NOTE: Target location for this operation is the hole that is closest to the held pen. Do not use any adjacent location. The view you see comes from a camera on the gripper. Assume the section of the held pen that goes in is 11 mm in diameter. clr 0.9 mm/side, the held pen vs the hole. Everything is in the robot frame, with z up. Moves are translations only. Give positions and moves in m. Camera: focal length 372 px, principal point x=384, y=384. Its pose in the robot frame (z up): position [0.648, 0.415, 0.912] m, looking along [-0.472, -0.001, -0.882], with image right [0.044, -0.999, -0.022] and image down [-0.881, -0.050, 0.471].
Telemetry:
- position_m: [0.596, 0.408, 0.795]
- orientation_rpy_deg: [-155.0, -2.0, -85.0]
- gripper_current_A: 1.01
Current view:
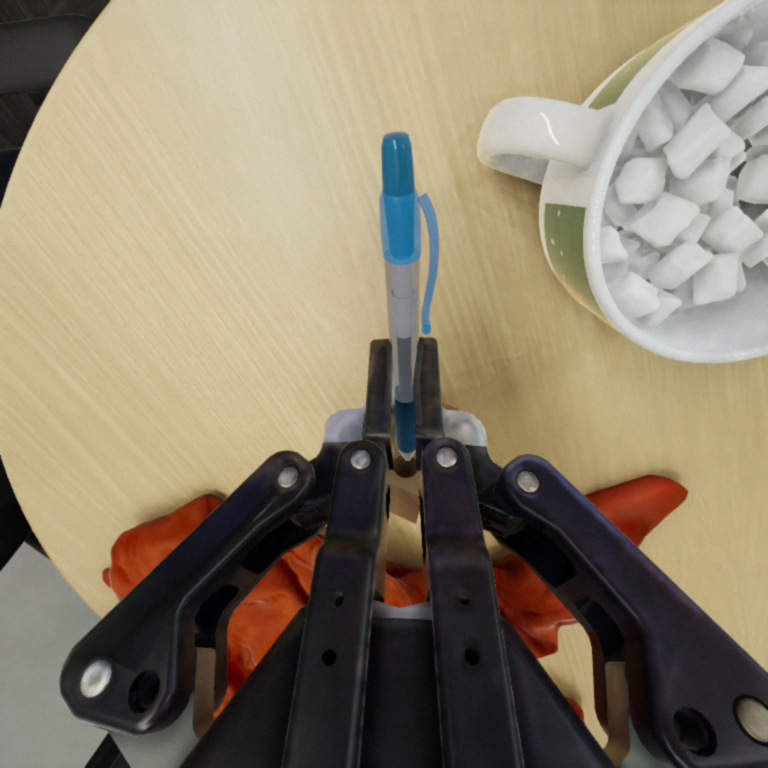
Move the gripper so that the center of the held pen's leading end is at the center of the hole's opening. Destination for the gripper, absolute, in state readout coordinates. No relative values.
[0.589, 0.408, 0.792]
